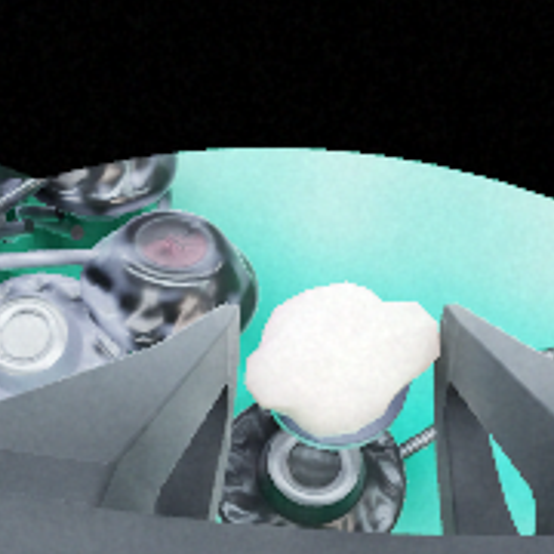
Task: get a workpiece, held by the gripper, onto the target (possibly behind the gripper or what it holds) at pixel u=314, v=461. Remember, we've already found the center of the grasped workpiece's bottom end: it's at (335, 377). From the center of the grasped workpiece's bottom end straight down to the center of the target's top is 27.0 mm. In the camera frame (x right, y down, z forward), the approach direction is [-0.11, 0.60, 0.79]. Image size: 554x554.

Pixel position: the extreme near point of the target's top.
(301, 504)
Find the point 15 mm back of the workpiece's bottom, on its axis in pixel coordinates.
(338, 360)
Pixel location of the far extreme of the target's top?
(327, 419)
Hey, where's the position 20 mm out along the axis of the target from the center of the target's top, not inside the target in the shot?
(325, 427)
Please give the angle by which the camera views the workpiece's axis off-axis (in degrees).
10 degrees
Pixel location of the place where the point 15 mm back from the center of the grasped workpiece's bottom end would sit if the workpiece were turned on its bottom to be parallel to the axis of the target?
(346, 339)
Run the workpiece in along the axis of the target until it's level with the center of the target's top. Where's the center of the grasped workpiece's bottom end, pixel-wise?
(320, 430)
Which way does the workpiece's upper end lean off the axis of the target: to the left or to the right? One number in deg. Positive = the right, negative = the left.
-1
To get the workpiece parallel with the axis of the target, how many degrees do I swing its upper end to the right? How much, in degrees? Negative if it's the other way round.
1
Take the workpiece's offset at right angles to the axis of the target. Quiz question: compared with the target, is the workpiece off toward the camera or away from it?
Away from it
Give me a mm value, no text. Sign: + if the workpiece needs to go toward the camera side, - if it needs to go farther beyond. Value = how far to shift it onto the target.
6.6
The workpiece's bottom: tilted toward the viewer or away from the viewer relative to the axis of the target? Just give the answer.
Away
